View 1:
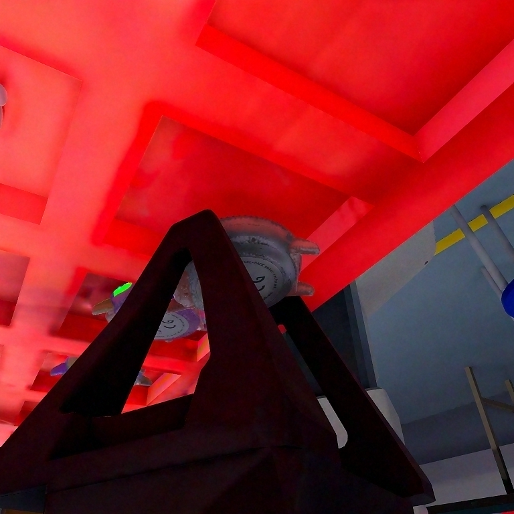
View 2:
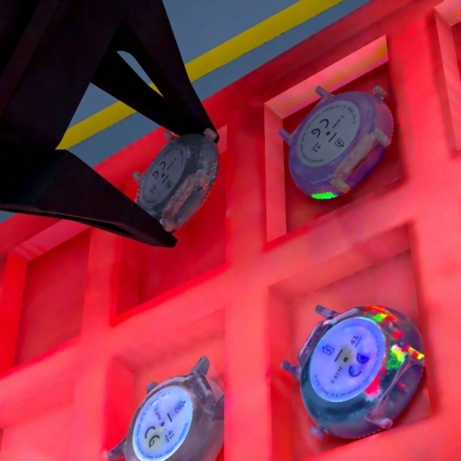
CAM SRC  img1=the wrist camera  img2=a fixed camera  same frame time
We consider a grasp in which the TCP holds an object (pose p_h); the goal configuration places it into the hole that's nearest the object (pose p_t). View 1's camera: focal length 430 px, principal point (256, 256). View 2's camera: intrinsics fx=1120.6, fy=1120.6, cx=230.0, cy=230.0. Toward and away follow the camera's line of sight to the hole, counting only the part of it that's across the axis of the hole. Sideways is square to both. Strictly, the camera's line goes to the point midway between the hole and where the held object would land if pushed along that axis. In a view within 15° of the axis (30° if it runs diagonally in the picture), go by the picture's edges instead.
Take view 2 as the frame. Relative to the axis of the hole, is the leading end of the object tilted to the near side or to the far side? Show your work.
If it were straight, the object would be seen about 56° from end-on
It's seen about 63° from end-on
Its rear end leans 63 - 56 = 7° to the far side, so its leading end points to the near side
Final answer: near side
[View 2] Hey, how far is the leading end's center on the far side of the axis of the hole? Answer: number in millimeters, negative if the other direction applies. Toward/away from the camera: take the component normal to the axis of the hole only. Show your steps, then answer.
View 2: leading end at (185, 189), hole at (172, 219)
View 1: leading end at (236, 260), hole at (233, 224)
Let g be the gap along the axis, d the offset away from view 2's camera, and s the offset downward in view 2
s ≈ -12.3 mm
In view 2 it looks 2.9 mm out along the axis: 0.83 g + 0.56 d + 0.01 s = 2.9
In view 1 it looks 0.7 mm across the axis (right is positive): 0.98 d - 0.21 s = 0.7
Solving: g = 4.9 mm, d = -1.9 mm
Final answer: -1.9
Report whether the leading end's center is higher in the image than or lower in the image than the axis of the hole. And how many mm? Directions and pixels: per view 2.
12.3 mm higher
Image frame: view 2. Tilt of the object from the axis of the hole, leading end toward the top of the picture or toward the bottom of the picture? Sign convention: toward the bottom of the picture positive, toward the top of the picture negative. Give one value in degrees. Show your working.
Leading end at (185, 189)
10 mm back along its center line: (164, 176)
If it were straight, that would be at (167, 176)
The difference has a component of 1.9 px toward the bottom of the picture
At about 2.65 px/mm, that's 1.9 / 2.65 = 0.7 mm
Its rear end leans asin(0.7 / 10) = 4° that way, so its leading end points toward the top of the picture
Final answer: -4
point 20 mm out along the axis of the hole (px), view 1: (234, 277)
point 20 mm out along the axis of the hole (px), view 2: (136, 193)
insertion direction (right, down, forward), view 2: [0.64, 0.48, 0.60]
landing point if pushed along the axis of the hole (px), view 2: (193, 195)
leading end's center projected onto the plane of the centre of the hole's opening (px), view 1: (235, 248)
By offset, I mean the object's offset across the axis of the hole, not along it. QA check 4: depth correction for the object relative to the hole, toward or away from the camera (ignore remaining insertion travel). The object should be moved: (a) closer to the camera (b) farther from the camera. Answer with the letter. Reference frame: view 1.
a
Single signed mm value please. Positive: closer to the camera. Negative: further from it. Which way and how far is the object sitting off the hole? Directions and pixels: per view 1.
-12.4
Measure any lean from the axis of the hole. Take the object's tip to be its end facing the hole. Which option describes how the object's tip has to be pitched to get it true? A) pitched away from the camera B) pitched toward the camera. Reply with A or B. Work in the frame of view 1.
B
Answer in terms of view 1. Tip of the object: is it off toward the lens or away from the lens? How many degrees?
Away from the lens, 6°
